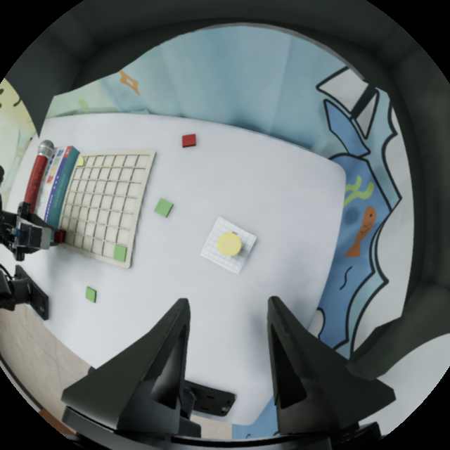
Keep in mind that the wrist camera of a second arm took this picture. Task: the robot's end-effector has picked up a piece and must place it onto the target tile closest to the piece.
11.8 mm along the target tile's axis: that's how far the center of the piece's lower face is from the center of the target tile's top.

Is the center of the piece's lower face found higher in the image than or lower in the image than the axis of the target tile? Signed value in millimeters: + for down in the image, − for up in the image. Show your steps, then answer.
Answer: Leading end at [58, 237], target tile at [61, 235]
Gap along the axis ≈ 11.8 mm
Pushed straight on, it lands at [62, 238]
Its miss has a component of 1.9 px down in the image
Scale that way ≈ 0.47 px/mm
Offset = 1.9 / 0.47 = 4.0 mm
=> 4.0
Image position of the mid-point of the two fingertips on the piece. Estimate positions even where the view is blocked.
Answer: [58, 237]
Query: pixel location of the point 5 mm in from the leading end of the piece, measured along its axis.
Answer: [57, 237]
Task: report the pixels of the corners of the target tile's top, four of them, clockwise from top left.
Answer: [59, 229], [65, 230], [63, 242], [57, 240]
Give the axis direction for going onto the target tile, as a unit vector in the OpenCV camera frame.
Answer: [0.02, 0.15, 0.99]
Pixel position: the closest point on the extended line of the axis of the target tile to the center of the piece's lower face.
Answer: [57, 235]
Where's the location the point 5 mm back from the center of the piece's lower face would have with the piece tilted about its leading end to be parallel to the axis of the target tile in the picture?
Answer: [57, 237]
